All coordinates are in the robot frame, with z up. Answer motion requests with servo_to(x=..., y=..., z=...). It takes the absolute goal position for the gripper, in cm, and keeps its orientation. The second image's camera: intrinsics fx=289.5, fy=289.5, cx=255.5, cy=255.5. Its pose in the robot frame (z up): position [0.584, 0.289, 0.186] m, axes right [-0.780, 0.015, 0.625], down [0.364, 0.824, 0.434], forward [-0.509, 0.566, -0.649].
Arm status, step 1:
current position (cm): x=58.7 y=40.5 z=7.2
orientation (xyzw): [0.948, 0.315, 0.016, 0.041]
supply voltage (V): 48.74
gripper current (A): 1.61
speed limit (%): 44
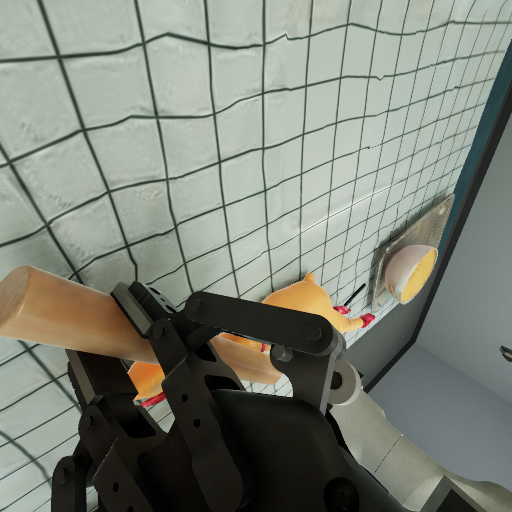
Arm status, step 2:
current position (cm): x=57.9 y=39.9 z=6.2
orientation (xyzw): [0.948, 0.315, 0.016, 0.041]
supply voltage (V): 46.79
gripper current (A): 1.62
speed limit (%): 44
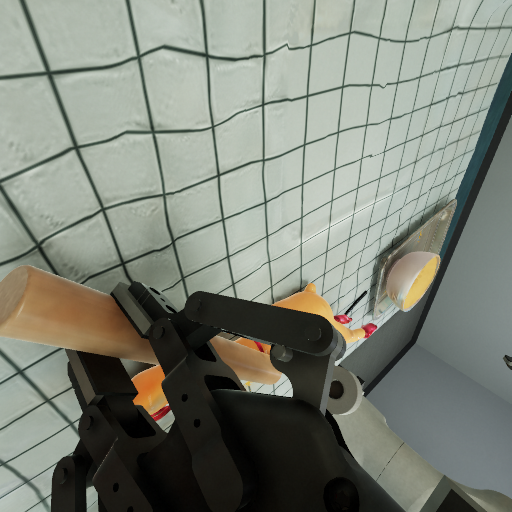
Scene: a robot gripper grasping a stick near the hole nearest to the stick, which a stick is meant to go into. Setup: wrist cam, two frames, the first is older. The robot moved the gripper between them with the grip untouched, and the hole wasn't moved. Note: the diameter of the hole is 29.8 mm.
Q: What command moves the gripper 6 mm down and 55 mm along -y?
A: servo_to(x=57.9, y=34.4, z=5.6)
